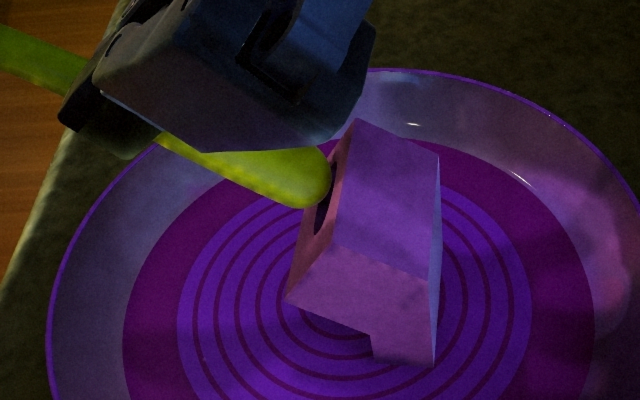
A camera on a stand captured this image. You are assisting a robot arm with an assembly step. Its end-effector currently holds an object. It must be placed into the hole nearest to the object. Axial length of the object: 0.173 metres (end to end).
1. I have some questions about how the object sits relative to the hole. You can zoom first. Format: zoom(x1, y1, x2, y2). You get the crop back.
zoom(230, 100, 380, 250)
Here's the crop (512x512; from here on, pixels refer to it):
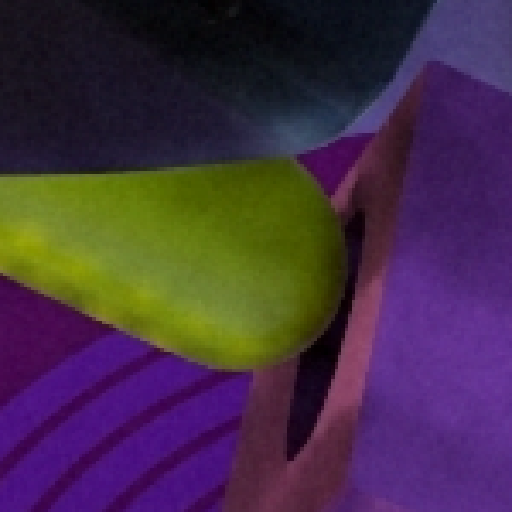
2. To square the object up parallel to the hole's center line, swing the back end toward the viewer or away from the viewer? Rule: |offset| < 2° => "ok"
ok
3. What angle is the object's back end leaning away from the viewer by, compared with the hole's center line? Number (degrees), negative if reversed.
+1
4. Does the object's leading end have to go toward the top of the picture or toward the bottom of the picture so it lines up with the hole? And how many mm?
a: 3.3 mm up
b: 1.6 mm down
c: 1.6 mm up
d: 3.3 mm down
d
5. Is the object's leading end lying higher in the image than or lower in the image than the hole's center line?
Higher
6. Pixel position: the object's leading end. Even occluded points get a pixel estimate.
(341, 295)
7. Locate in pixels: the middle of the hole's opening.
(325, 331)
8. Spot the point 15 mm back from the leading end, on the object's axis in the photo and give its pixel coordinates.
(175, 224)
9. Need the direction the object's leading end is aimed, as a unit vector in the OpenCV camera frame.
[0.90, 0.38, 0.19]
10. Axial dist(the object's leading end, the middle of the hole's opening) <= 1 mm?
Yes
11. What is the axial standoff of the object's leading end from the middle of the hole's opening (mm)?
0.2 mm
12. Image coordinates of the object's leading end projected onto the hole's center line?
(323, 331)
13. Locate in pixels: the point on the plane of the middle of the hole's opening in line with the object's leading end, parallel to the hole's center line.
(343, 296)
